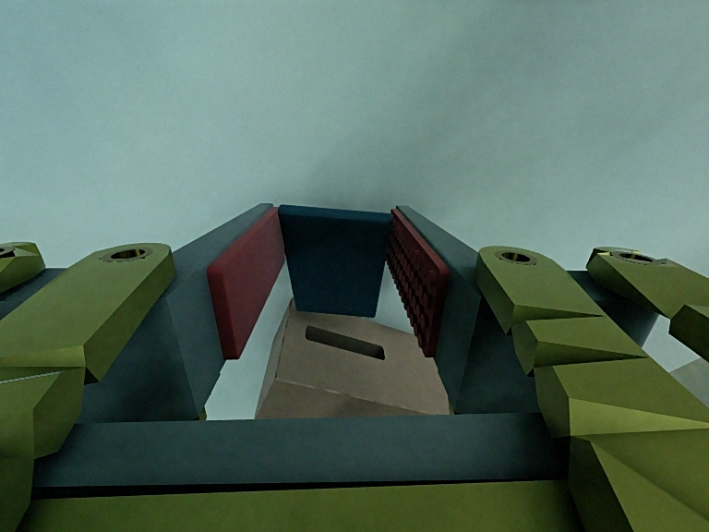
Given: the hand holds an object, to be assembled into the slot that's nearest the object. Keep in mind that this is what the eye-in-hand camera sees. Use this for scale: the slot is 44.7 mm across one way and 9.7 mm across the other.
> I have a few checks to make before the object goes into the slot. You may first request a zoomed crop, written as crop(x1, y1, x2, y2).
crop(200, 220, 430, 450)
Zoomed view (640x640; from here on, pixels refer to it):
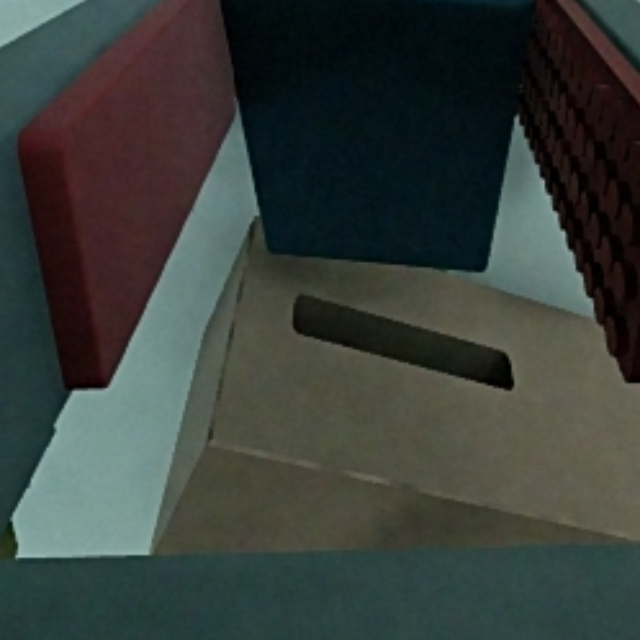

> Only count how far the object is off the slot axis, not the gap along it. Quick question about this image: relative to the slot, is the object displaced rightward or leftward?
It's displaced leftward.

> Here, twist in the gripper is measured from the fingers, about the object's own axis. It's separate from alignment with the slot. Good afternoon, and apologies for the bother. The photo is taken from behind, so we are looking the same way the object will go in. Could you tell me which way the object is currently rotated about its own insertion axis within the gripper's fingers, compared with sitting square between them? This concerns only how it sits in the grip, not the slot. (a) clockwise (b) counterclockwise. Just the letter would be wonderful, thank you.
a

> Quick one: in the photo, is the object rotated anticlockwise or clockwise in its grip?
It's rotated clockwise in its grip.

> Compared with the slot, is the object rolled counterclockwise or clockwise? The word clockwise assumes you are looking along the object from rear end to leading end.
clockwise

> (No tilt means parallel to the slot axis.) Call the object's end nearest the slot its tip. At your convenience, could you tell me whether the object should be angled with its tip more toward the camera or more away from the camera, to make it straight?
Toward

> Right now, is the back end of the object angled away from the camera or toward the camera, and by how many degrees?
Toward the camera, 23 degrees

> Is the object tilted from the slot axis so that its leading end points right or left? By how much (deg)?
14 degrees right

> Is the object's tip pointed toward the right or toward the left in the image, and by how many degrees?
Toward the right, 14°

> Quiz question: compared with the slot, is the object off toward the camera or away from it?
Away from it

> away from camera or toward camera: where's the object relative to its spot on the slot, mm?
away from camera, 1.6 mm

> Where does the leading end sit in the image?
(377, 254)

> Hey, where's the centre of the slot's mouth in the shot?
(407, 342)

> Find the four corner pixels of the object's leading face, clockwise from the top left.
(270, 233), (487, 252), (487, 276), (264, 256)

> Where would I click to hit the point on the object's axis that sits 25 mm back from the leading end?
(376, 167)

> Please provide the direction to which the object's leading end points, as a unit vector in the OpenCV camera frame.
[-0.04, 0.67, 0.74]

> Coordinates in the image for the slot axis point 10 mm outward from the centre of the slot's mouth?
(429, 307)

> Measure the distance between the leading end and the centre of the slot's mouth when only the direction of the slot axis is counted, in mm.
12.8

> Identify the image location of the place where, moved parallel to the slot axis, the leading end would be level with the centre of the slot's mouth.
(351, 301)

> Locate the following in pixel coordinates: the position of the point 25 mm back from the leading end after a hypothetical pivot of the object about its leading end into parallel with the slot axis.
(435, 150)

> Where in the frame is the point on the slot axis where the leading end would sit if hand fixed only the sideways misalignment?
(436, 296)
